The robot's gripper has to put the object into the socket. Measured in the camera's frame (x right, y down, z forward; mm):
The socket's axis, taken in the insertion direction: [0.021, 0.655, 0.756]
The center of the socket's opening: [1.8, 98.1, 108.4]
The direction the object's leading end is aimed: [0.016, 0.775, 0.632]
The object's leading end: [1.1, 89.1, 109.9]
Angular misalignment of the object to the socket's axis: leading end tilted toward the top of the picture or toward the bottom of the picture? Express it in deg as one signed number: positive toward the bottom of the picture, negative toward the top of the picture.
10
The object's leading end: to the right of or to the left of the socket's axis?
left
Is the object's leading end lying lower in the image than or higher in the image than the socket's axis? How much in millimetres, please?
higher, 8 mm
